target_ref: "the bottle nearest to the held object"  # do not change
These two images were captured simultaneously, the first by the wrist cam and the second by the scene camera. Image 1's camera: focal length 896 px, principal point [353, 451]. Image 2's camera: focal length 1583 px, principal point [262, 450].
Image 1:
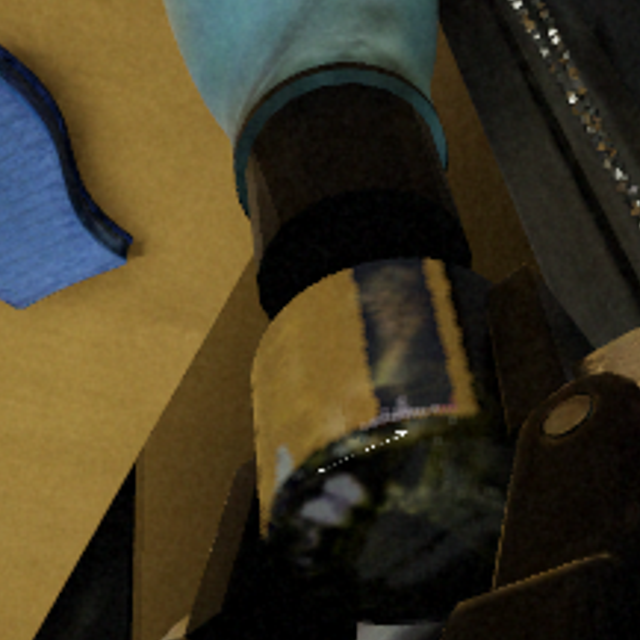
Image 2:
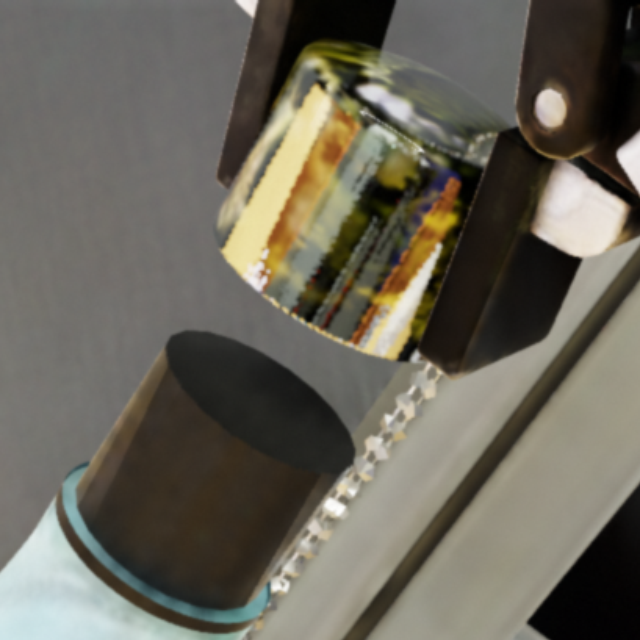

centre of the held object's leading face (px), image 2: [330, 284]
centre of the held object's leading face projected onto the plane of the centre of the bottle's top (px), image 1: [369, 276]
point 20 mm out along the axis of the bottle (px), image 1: [386, 373]
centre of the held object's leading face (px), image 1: [391, 373]
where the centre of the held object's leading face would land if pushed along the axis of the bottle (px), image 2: [257, 394]

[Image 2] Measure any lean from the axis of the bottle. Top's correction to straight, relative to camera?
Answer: 3° away from the camera.

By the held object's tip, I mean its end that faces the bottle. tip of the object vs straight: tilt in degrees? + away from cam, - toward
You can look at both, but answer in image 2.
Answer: +3°
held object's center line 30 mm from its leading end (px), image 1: [428, 544]
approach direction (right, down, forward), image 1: [-0.14, -0.77, 0.62]
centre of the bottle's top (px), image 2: [262, 398]
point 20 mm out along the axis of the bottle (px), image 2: [332, 293]

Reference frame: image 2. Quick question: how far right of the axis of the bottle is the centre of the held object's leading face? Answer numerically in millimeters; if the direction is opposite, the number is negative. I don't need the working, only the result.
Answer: -1.0

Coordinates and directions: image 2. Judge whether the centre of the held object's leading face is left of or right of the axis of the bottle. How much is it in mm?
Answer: left, 1.0 mm
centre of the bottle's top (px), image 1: [365, 280]
